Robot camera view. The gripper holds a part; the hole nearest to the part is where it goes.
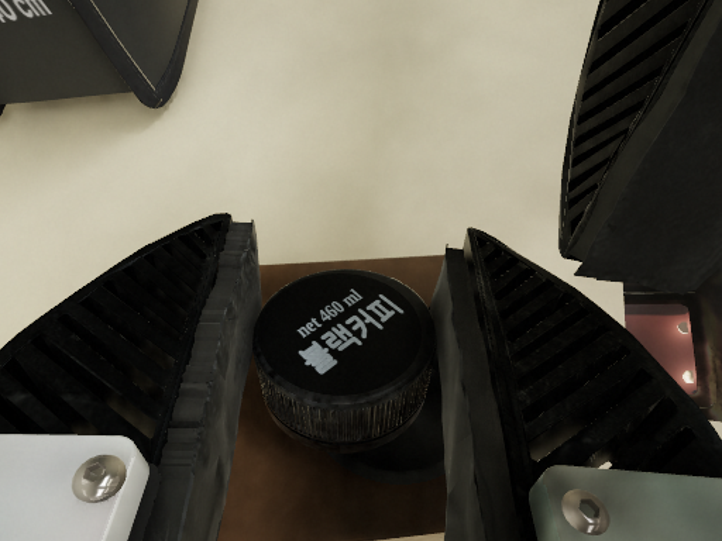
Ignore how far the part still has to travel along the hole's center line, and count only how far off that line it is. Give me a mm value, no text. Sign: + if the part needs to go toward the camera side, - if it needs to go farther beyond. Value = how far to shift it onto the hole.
-2.5

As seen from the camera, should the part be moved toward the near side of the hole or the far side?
far

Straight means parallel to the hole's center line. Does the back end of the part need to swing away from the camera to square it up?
No

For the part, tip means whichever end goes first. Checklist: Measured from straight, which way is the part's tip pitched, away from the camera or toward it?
The tip is pitched 4° toward the camera.

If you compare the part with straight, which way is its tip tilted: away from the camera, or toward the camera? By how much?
Toward the camera, 4 degrees

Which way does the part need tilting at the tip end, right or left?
Left

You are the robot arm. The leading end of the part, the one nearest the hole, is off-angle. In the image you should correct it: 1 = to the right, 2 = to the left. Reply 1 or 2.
2

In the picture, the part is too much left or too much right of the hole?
Too much left

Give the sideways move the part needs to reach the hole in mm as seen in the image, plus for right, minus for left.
+13.2 mm

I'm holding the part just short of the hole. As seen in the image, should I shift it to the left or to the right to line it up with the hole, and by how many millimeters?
To the right, 13.2 mm
